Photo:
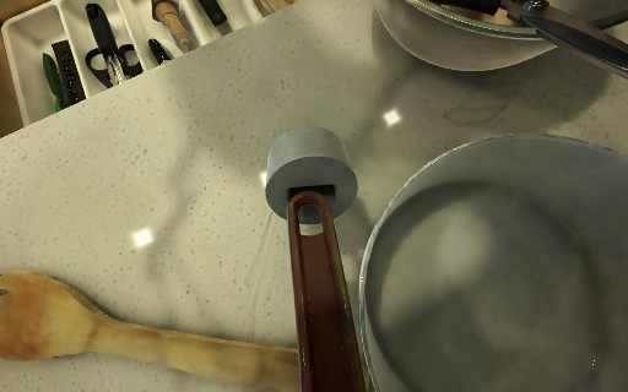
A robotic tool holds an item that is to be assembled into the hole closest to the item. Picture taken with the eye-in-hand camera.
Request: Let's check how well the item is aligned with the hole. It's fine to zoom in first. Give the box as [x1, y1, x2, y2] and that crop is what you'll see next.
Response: [230, 130, 440, 340]
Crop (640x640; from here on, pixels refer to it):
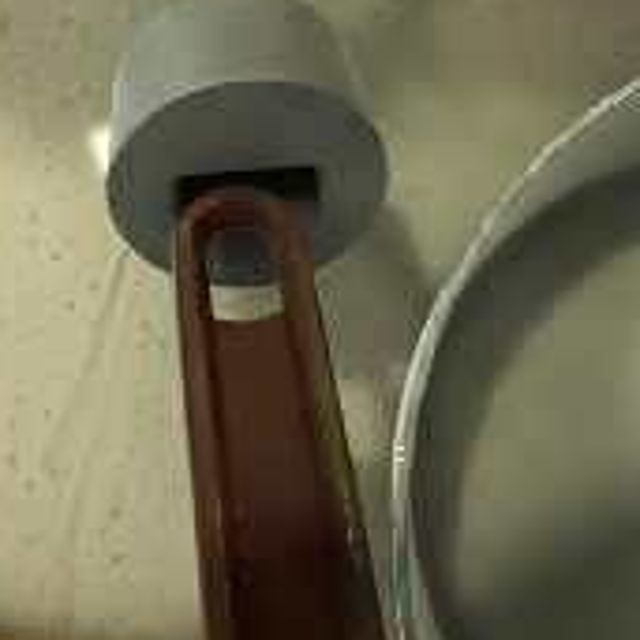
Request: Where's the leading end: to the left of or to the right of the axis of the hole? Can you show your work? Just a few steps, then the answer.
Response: Leading end at (230, 192), hole at (249, 196)
Gap along the axis ≈ 1.4 mm
Pushed straight in, it lands at (230, 186)
Its miss has a component of 17.8 px left
Scale that way ≈ 6.16 px/mm
Offset = 17.8 / 6.16 = 2.9 mm
Answer: left
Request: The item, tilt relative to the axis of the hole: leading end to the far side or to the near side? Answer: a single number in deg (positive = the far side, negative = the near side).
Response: -14
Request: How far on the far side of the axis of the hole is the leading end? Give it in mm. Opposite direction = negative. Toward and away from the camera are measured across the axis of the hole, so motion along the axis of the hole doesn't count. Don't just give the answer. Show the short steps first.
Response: Leading end at (230, 192), hole at (249, 196)
Gap along the axis ≈ 1.4 mm
Pushed straight in, it lands at (230, 186)
Its miss has a component of 12.3 px to the near side
Scale that way ≈ 4.57 px/mm
Offset = 12.3 / 4.57 = 2.7 mm
Answer: -2.7
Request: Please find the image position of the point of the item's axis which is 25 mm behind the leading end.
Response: (249, 336)
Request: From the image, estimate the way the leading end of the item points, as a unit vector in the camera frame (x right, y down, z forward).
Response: [-0.12, -0.83, 0.55]
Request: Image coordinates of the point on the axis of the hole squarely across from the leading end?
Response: (250, 202)
